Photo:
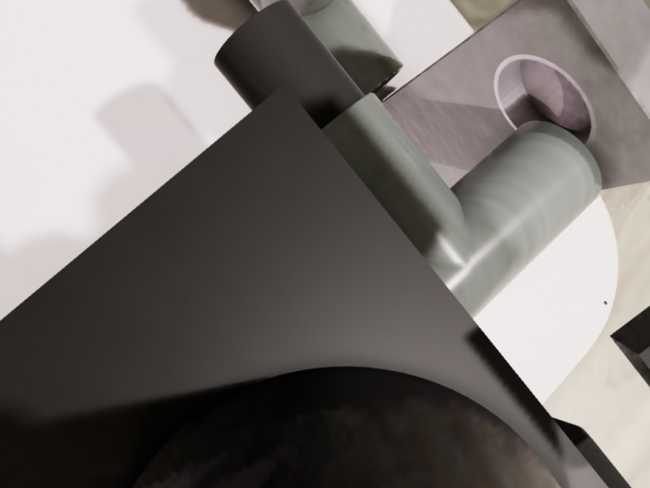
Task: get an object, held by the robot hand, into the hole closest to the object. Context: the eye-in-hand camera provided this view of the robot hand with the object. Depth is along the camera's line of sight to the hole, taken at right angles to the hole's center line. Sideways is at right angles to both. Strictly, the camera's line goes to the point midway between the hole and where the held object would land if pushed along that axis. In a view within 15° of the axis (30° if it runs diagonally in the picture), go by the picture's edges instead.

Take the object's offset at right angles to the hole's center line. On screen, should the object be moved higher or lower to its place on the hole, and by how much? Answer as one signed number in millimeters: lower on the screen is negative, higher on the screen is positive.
+15.1 mm
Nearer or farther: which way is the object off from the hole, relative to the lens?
Farther
